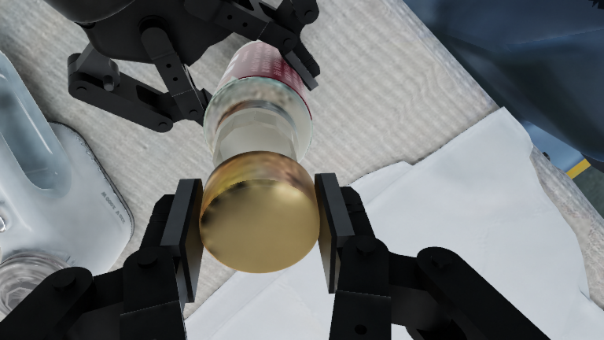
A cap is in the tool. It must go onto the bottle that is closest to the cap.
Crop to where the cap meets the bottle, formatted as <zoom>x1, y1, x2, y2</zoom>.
<zoom>150, 60, 340, 250</zoom>
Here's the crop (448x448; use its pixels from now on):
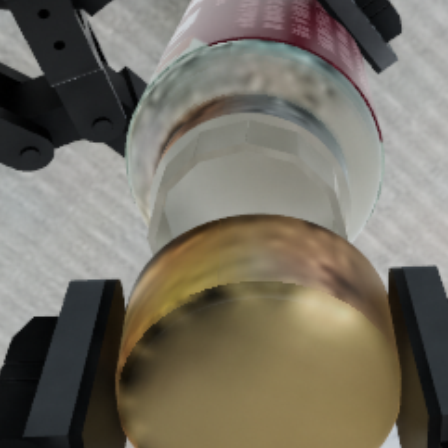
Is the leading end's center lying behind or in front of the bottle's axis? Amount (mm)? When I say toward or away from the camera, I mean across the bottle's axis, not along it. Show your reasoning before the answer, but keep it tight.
Leading end at (260,326), bottle at (247,237)
Gap along the axis ≈ 26.0 mm
Pushed straight on, it lands at (263,257)
Its miss has a component of 18.4 px away from the viewer
Scale that way ≈ 5.18 px/mm
Offset = 18.4 / 5.18 = 3.6 mm
Final answer: 3.6 mm behind
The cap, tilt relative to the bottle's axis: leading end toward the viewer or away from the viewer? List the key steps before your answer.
If it were straight, the cap would be seen about 28° from end-on
It's seen about 36° from end-on
Its rear end leans 36 - 28 = 8° away from the viewer, so its leading end points toward the viewer
Final answer: toward
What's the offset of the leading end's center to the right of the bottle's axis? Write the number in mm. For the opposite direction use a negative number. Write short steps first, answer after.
Leading end at (260,326), bottle at (247,237)
Gap along the axis ≈ 26.0 mm
Pushed straight on, it lands at (263,257)
Its miss has a component of 17.5 px to the right
Scale that way ≈ 5.72 px/mm
Offset = 17.5 / 5.72 = 3.1 mm
Final answer: 3.1
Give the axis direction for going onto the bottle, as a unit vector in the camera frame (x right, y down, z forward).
[-0.06, -0.41, 0.91]
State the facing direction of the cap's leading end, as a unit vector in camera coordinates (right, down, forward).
[-0.08, -0.53, 0.84]
